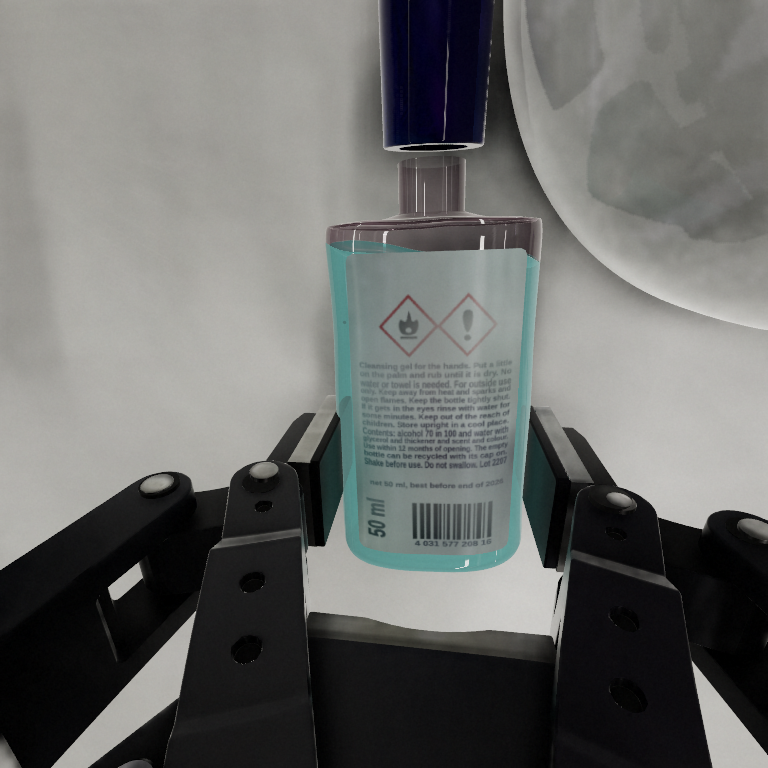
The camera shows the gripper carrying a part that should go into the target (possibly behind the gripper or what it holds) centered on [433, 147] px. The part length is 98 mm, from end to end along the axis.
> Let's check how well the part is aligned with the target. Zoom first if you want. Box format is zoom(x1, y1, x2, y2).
zoom(240, 20, 610, 390)
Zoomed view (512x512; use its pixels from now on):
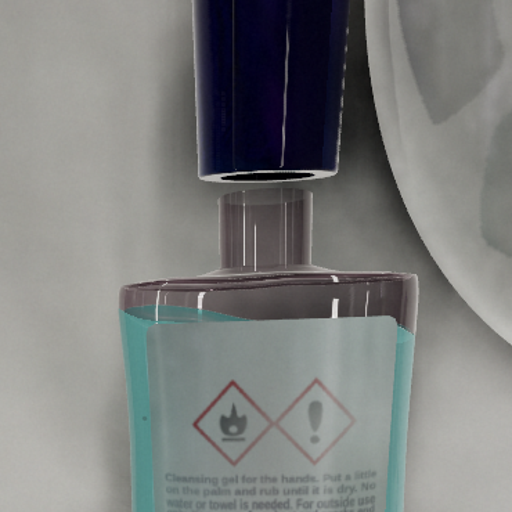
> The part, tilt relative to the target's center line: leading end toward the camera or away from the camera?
Away
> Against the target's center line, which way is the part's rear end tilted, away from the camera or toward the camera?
Toward
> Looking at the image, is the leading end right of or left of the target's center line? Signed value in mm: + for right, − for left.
-0.3
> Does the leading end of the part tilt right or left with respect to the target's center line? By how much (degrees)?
0°
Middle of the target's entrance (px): (267,175)
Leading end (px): (265,197)
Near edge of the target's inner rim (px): (267,170)
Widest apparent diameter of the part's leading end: 94 px
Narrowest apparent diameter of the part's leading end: 17 px
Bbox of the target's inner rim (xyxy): [220, 169, 315, 180]
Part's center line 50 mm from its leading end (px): (265,495)
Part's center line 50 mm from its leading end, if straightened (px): (264,487)
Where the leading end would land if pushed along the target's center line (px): (265,174)
